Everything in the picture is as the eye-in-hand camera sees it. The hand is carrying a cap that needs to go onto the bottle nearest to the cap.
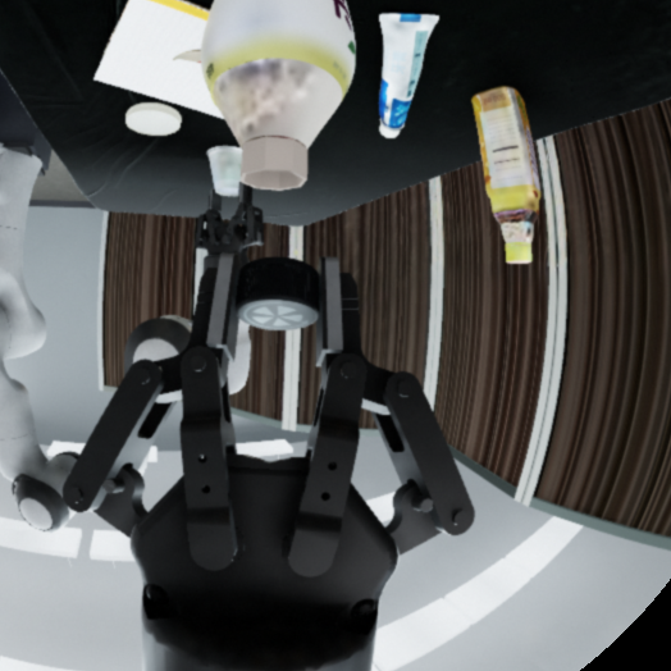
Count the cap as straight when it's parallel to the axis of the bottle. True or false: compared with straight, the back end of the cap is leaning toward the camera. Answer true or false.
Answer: true
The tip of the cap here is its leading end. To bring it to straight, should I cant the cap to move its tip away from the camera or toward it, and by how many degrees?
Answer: Tip toward the camera, 27°
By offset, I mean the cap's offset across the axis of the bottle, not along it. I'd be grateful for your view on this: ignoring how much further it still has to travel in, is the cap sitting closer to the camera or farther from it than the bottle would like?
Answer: farther
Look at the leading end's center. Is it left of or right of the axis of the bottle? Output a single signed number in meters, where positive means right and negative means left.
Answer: 0.0036
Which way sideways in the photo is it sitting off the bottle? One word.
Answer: right
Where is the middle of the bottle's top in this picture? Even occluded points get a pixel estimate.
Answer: (272, 180)
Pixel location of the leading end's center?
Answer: (278, 278)
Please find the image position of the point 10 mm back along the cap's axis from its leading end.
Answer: (277, 301)
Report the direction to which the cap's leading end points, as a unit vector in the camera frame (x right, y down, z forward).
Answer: [0.05, -0.87, 0.49]
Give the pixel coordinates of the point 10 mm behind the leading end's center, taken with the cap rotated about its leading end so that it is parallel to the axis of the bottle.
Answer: (278, 304)
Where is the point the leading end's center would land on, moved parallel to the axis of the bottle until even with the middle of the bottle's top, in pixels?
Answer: (281, 188)
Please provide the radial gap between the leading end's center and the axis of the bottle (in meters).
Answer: 0.0103
